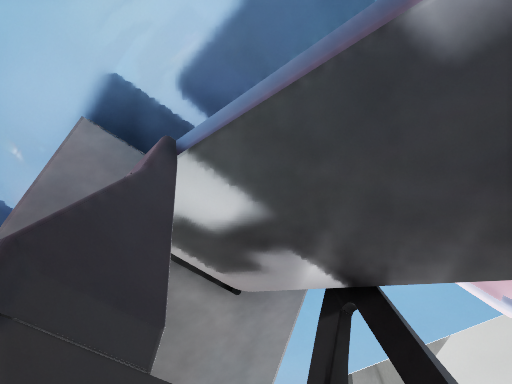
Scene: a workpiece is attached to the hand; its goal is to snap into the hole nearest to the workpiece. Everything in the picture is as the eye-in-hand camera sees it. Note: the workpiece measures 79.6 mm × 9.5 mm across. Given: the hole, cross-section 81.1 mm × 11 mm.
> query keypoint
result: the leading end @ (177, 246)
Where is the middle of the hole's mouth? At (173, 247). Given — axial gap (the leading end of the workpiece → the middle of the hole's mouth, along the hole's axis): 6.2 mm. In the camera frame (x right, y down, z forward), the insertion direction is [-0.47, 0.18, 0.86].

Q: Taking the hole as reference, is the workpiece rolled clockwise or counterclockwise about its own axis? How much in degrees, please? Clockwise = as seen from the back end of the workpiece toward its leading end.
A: 1 deg counterclockwise
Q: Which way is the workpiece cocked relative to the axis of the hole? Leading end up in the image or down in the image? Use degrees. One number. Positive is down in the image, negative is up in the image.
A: 1
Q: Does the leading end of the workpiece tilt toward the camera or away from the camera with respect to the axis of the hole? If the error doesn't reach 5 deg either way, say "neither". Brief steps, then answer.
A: If it were straight, the workpiece would be seen about 18° from end-on
It's seen about 27° from end-on
Its back end leans 27 - 18 = 9° away from the camera, so its leading end points toward the camera
So: Toward
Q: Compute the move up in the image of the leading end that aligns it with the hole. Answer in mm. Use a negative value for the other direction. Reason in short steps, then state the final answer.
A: Leading end at (177, 246), hole at (173, 247)
Gap along the axis ≈ 6.2 mm
Pushed straight in, it lands at (173, 246)
Its miss has a component of 0.4 px up in the image
Scale that way ≈ 2.18 px/mm
Offset = 0.4 / 2.18 = 0.2 mm
So: -0.2
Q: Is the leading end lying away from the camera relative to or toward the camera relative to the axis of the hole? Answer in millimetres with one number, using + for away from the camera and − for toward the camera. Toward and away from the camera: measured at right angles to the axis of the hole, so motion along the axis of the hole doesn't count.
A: 0.2
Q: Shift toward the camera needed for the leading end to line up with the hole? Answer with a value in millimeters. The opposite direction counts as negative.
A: 0.2
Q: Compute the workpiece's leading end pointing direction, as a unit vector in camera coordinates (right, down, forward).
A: [-0.61, 0.22, 0.76]
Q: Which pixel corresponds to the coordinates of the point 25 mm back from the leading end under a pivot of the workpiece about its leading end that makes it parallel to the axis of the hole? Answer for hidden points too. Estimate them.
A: (196, 242)
